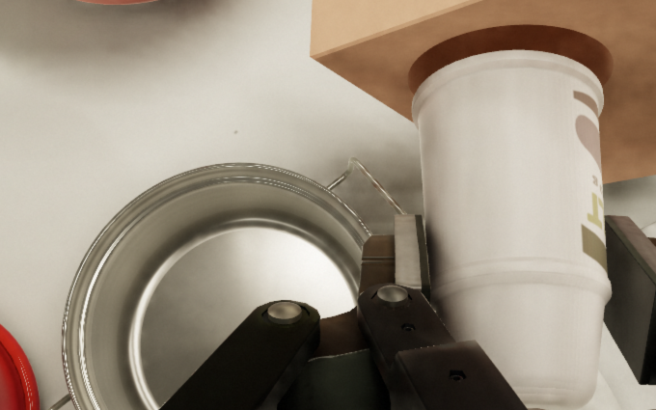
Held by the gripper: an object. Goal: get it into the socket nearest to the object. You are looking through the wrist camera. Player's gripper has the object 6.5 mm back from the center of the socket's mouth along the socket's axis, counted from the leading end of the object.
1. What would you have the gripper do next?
Tilt the object's back end 6.4° away from the camera, pivoting on its leading end. Then push it straight in.
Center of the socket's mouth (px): (508, 78)
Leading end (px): (505, 104)
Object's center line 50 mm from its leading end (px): (517, 303)
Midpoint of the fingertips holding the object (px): (504, 250)
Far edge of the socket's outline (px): (510, 118)
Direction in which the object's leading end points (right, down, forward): [0.03, -0.90, 0.43]
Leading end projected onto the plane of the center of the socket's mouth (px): (503, 80)
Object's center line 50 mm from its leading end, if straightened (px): (516, 309)
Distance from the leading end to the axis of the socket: 1.5 mm
